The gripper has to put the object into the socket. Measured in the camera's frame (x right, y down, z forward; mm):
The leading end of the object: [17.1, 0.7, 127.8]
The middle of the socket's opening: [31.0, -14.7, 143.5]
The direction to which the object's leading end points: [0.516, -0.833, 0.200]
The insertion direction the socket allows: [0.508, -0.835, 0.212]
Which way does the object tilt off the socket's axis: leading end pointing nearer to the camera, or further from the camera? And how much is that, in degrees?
nearer, 1°
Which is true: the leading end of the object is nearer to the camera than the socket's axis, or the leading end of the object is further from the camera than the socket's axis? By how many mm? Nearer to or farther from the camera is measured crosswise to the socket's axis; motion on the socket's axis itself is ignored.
nearer, 11 mm
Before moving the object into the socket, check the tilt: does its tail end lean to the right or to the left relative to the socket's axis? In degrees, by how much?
left, 1°
